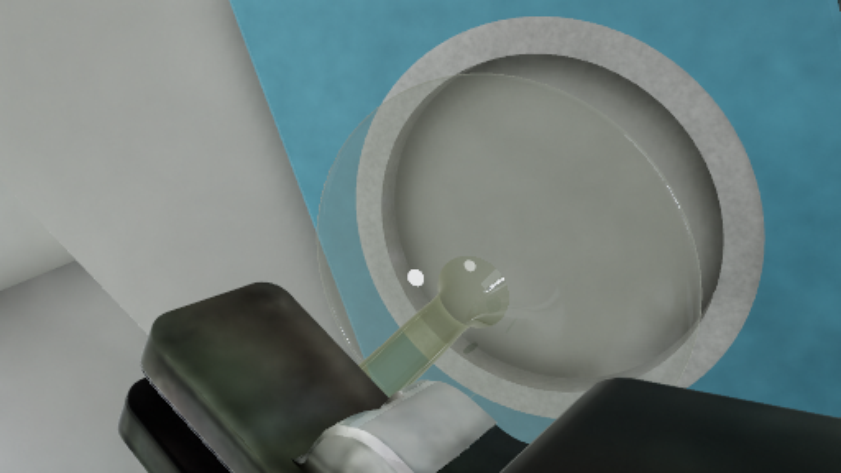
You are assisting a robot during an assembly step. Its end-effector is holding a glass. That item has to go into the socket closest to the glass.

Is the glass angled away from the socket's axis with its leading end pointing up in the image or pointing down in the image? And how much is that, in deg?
0 degrees
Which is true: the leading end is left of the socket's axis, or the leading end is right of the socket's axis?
right
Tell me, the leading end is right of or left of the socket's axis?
right
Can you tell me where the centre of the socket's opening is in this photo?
[534, 233]
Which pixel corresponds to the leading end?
[489, 277]
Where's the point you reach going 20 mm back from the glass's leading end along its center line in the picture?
[448, 315]
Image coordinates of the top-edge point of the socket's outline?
[544, 53]
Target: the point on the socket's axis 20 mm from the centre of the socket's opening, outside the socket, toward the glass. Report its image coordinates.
[505, 261]
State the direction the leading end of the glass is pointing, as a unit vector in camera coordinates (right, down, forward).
[0.45, -0.30, 0.84]
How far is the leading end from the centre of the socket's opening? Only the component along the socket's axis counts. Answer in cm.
3.22 cm
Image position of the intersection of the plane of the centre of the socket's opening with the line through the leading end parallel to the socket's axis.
[538, 230]
